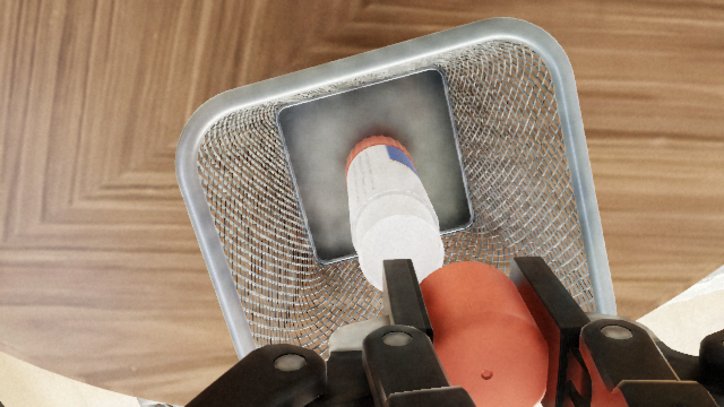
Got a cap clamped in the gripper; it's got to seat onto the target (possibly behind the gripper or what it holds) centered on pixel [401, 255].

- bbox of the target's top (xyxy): [358, 214, 444, 294]
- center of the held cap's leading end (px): (464, 314)
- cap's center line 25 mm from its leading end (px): (486, 372)
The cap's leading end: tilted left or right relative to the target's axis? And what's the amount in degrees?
right, 1°
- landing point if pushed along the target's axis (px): (444, 266)
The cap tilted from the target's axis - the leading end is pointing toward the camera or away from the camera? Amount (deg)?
toward, 1°
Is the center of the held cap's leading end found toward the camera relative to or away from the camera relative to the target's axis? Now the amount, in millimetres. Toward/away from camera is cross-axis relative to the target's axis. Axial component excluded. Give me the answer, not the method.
away, 6.9 mm
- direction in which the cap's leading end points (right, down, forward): [-0.04, -0.31, 0.95]
